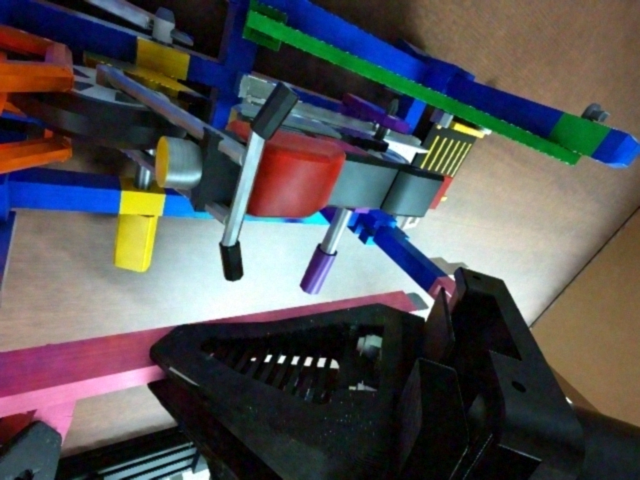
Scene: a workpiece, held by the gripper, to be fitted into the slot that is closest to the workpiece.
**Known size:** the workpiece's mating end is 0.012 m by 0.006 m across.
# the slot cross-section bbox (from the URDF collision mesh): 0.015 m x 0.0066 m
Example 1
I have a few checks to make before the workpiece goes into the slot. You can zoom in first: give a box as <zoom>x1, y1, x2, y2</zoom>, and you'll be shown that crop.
<zoom>390, 240, 490, 340</zoom>
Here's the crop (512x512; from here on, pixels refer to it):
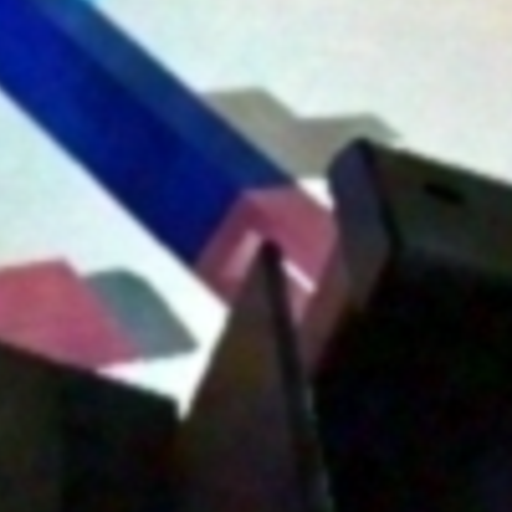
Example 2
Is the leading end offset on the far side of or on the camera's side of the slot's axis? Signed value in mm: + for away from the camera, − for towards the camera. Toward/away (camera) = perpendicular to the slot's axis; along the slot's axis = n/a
10.3
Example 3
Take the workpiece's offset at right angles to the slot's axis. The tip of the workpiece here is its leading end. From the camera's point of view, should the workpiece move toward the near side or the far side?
Toward the near side.
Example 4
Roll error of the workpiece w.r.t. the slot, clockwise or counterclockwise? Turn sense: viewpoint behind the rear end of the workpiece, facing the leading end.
Clockwise
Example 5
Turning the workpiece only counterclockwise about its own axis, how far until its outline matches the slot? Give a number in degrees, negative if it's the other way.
6
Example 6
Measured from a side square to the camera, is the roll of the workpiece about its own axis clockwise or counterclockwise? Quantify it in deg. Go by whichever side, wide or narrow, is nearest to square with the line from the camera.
32° counterclockwise
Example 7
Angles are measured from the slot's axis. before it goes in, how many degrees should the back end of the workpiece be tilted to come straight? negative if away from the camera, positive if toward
+3°
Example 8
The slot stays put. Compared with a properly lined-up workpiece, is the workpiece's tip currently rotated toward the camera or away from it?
The tip is rotated 3° toward the camera.
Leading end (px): (167, 321)
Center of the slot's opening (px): (292, 304)
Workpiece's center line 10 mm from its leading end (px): (104, 333)
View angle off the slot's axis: 34°
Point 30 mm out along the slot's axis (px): (113, 331)
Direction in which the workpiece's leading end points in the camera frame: [0.83, -0.02, 0.56]
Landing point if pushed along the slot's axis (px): (212, 315)
